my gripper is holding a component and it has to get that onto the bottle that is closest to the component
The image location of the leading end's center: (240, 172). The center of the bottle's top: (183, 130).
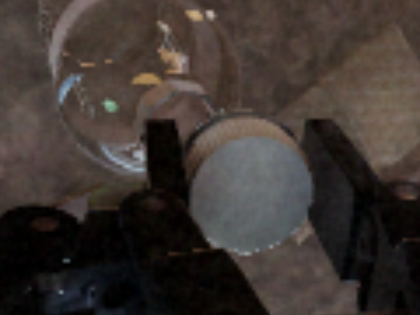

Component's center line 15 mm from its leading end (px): (251, 195)
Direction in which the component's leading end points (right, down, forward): [-0.02, -0.19, 0.98]
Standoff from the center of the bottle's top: 37.4 mm
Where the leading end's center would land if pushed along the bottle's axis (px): (199, 123)
